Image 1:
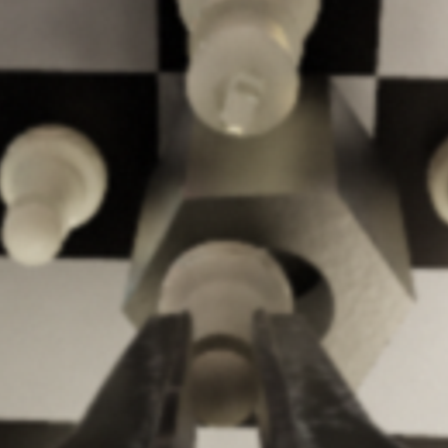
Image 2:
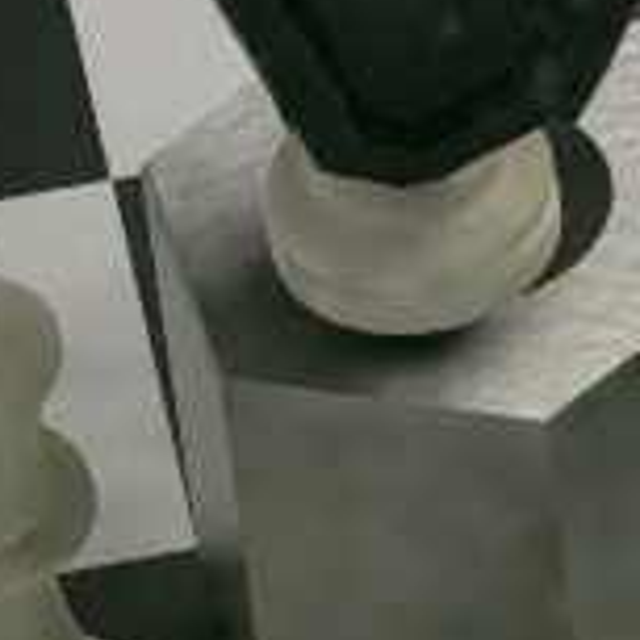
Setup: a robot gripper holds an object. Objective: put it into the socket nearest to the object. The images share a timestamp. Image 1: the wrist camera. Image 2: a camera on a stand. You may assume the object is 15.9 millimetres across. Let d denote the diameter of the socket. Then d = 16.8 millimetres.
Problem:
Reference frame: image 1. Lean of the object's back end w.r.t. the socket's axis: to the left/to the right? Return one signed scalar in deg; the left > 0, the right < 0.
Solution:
0
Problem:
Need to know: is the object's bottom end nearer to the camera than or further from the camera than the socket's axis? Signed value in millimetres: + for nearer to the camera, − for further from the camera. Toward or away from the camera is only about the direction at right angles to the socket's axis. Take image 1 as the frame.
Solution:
3
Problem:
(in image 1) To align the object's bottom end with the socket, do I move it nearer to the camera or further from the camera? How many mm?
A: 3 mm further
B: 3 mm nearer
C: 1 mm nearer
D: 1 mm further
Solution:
A
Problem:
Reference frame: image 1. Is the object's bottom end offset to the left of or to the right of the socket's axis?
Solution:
Left
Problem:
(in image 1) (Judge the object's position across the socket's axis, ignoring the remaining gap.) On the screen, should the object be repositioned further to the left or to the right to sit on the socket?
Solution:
It should be repositioned further to the right.
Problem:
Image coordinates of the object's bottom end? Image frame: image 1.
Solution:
(226, 296)
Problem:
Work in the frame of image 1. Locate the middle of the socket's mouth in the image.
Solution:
(266, 307)
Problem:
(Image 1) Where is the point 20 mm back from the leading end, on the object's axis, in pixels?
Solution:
(220, 387)
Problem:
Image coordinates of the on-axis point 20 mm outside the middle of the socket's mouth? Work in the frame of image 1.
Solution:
(264, 401)
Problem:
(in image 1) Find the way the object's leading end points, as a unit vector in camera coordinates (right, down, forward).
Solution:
[0.07, -0.44, 0.90]
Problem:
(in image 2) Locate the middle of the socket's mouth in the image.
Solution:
(460, 200)
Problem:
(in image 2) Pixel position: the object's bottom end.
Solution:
(417, 236)
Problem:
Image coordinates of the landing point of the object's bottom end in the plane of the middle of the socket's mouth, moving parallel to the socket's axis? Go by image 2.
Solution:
(422, 271)
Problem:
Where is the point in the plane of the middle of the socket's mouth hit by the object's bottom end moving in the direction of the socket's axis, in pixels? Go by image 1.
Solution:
(227, 285)
